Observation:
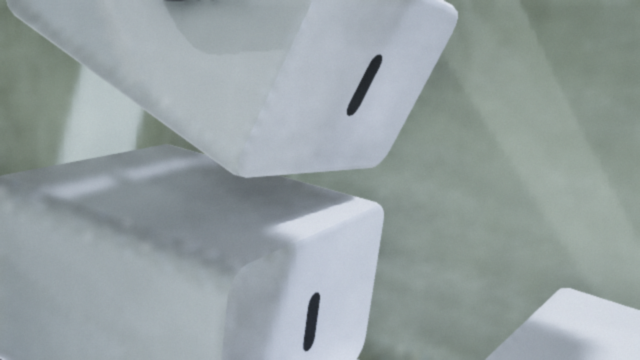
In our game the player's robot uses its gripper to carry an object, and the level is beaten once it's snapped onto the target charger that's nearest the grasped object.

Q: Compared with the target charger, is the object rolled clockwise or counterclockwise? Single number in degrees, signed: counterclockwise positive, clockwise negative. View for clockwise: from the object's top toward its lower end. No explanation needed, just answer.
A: -1.5

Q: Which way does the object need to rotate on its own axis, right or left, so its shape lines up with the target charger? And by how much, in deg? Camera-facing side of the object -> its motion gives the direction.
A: right, 1.5°

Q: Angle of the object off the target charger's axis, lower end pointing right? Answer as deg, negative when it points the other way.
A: -18.1

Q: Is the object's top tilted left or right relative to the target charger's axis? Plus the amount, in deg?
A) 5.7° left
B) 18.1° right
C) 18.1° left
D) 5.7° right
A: B

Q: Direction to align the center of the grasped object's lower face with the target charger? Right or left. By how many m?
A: left, 0.0002 m

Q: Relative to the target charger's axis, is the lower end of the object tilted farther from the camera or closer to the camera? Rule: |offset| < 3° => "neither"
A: farther

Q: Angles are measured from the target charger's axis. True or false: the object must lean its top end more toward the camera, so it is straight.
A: False

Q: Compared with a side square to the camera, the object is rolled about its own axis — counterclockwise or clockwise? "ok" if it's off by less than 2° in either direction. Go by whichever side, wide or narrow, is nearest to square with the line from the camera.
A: clockwise
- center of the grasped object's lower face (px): (204, 97)
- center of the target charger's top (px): (195, 189)
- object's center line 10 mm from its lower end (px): (233, 31)
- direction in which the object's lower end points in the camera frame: [-0.43, 0.85, 0.29]
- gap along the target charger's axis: 0.0131 m
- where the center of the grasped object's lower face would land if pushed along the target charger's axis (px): (196, 187)
